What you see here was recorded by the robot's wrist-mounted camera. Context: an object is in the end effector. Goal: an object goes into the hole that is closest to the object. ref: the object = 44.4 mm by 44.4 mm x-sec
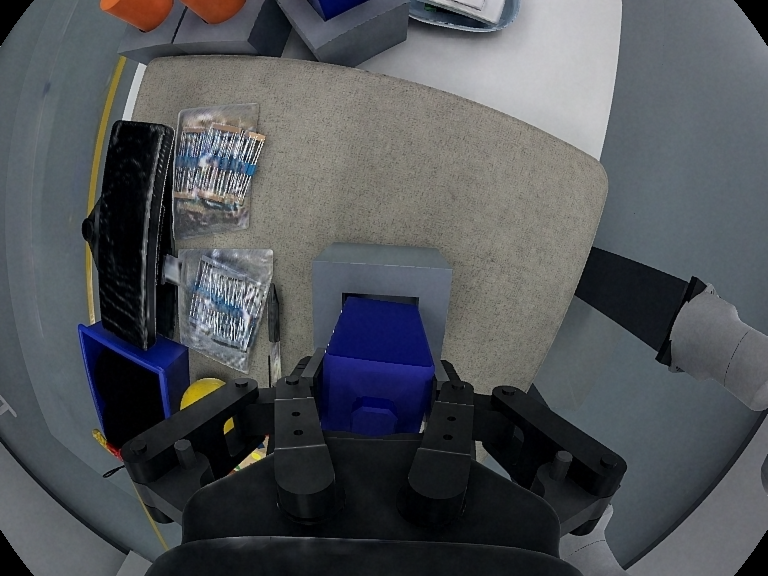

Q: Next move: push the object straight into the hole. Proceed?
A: No. Twist the object 4° anticlockwise, as seen from its back end. Then guide it straight in.
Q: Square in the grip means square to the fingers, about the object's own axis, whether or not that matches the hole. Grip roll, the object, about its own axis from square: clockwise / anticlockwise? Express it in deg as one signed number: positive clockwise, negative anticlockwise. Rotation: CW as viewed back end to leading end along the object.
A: 6
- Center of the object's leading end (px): (378,332)
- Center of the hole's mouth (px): (378,330)
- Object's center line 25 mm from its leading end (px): (377,350)
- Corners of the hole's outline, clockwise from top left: (341,292), (419,296), (412,364), (341,359)
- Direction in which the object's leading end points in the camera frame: [0.01, -0.26, 0.96]
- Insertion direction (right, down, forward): [0.02, -0.29, 0.96]
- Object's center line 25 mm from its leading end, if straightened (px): (376,351)
